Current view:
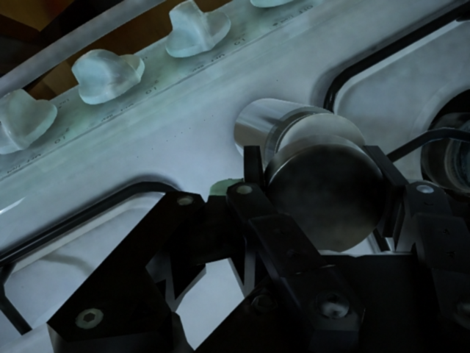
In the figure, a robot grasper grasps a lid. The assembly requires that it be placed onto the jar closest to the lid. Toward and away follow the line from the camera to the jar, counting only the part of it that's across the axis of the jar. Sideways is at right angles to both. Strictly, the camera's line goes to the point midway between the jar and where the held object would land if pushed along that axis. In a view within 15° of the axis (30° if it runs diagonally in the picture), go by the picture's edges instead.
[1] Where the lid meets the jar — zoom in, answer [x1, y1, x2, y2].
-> [170, 50, 420, 300]
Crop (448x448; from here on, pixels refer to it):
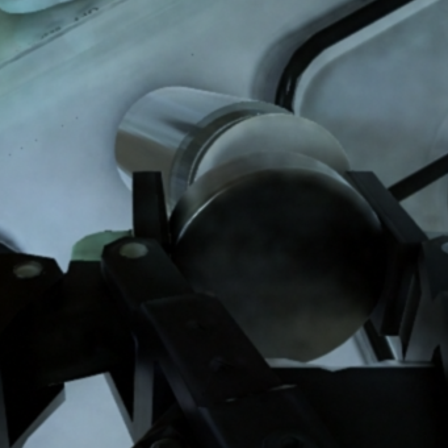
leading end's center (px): (263, 247)
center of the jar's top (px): (278, 200)
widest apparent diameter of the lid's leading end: 206 px
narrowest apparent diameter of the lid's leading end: 184 px
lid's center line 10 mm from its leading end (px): (273, 267)
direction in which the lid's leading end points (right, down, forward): [-0.01, -0.36, 0.93]
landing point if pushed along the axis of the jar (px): (240, 231)
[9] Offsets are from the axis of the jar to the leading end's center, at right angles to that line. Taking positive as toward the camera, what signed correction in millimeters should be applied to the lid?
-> -4.1 mm
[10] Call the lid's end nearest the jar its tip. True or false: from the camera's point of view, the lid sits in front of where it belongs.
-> True
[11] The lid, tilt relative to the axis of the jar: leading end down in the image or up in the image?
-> up
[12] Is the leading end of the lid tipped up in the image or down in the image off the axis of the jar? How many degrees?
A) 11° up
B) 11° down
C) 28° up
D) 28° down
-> A
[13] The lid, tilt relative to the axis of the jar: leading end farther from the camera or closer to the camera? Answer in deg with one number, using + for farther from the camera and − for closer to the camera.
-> 5
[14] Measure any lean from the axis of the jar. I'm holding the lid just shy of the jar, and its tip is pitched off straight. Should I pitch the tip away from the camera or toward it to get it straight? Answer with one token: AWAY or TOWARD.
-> TOWARD
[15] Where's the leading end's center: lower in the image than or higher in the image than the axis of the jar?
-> lower
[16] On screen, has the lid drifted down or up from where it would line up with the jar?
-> Down
